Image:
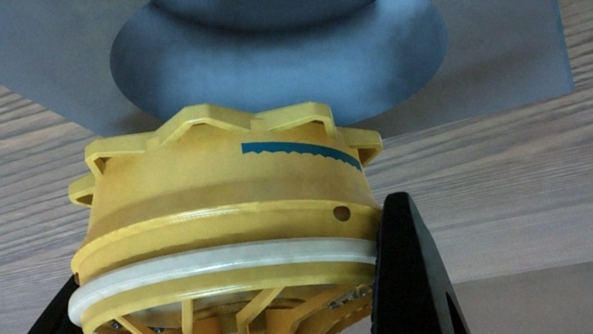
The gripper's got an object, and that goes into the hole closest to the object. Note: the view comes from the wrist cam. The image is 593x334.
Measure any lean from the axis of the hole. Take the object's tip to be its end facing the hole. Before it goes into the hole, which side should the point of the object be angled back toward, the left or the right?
It should be angled back toward the right.

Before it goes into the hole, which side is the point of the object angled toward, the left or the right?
It's angled toward the left.

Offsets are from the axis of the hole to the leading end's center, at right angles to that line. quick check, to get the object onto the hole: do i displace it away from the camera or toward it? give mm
toward the camera, 10 mm

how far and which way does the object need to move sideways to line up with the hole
10 mm right

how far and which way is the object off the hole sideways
10 mm left

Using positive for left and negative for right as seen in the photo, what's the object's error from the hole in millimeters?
+10 mm
